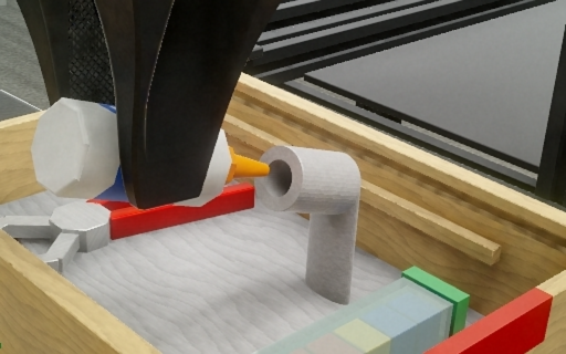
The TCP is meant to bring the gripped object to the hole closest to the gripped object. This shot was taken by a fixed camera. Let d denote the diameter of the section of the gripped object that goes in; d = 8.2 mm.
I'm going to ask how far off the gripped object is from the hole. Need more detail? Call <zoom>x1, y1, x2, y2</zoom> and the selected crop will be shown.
<zoom>180, 100, 320, 240</zoom>
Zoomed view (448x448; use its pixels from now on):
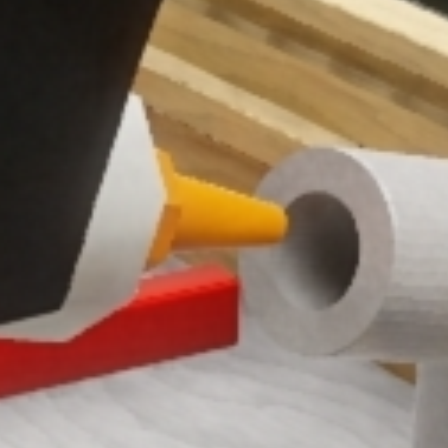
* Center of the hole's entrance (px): (314, 251)
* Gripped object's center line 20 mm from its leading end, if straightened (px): (127, 212)
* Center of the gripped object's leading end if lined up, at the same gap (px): (290, 249)
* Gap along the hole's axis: 3.4 mm
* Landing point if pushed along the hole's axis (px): (297, 227)
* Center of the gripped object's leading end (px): (273, 225)
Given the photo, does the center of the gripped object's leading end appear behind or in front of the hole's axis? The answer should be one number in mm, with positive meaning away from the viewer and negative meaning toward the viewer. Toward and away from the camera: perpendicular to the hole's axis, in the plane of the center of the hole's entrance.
2.6
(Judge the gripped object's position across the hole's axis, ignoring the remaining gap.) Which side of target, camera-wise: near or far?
Far.
